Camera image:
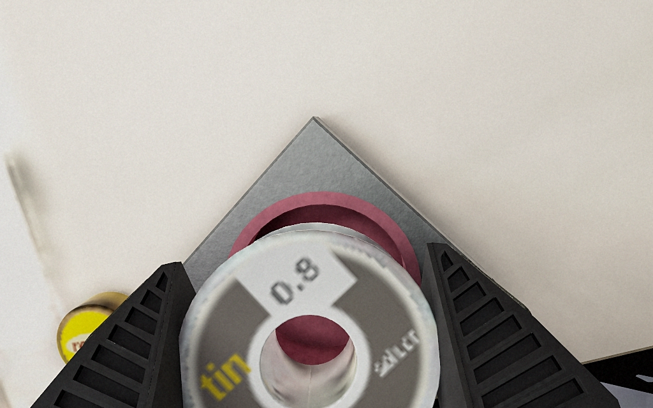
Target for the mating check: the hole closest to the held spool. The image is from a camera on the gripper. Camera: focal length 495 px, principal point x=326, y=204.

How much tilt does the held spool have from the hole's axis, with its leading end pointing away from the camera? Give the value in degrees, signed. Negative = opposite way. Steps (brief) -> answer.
Leading end at x=313, y=326
30 mm back along its center line: x=311, y=362
If it were straight, that would be at x=301, y=383
The difference has a component of 20.9 px closer to the camera
At about 4.32 px/mm, that's 20.9 / 4.32 = 4.8 mm
Its rear end leans asin(4.8 / 30) = 9° that way, so its leading end points farther from the camera
=> +9

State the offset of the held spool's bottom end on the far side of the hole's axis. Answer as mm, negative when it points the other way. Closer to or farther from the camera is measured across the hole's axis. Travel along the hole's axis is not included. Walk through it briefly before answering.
Leading end at x=313, y=326, hole at x=321, y=289
Gap along the axis ≈ 30.0 mm
Pushed straight in, it lands at x=320, y=289
Its miss has a component of 0.0 px closer to the camera
Scale that way ≈ 2.86 px/mm
Offset = 0.0 / 2.86 = 0.0 mm
=> 0.0

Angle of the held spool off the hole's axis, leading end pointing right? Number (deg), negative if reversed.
-2
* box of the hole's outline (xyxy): [236, 204, 408, 370]
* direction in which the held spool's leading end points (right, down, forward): [-0.01, -0.01, 1.00]
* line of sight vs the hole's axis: 20 degrees
